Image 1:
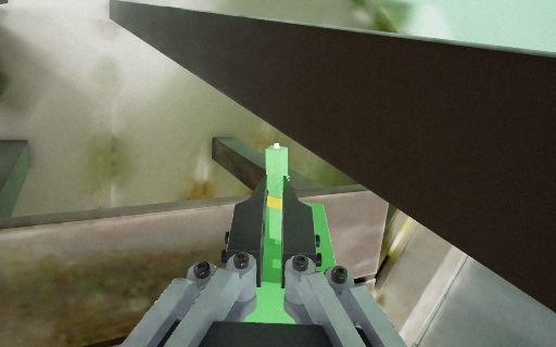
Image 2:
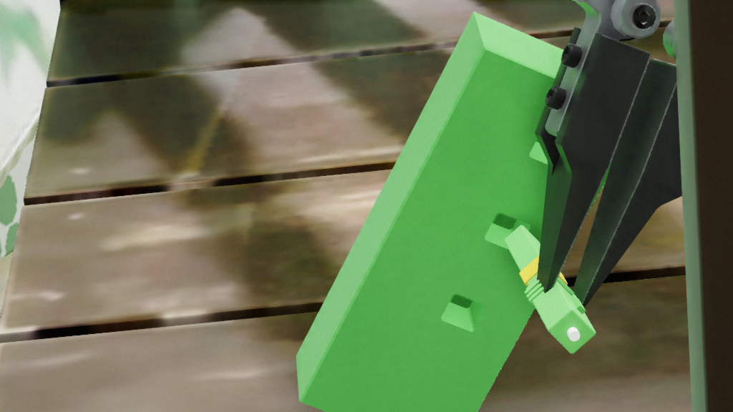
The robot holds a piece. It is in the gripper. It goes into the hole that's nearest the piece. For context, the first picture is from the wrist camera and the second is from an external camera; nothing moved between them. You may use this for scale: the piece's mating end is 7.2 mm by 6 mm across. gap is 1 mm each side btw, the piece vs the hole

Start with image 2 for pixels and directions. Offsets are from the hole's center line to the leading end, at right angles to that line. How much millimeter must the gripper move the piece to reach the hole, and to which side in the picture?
2.6 mm to the left

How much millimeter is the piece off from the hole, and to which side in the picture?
2.6 mm to the right

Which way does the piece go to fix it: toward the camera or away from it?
Toward the camera, 2.0 mm.

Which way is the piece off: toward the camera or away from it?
Away from the camera, 2.0 mm.

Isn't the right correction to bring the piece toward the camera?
Yes

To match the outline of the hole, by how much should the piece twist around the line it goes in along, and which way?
Anticlockwise, 23.2°.

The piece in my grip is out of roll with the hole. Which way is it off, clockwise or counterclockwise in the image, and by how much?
Clockwise, by 23.2°.

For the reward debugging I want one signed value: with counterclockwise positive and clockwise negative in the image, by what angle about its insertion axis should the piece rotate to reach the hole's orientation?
23.2°

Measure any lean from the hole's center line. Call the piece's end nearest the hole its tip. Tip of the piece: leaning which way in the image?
Left

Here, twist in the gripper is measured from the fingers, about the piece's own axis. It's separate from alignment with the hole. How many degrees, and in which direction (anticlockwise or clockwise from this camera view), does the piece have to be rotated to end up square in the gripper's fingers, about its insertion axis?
25.0°, anticlockwise

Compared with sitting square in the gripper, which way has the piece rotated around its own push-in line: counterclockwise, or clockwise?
It has rotated clockwise, by 25.0 degrees.
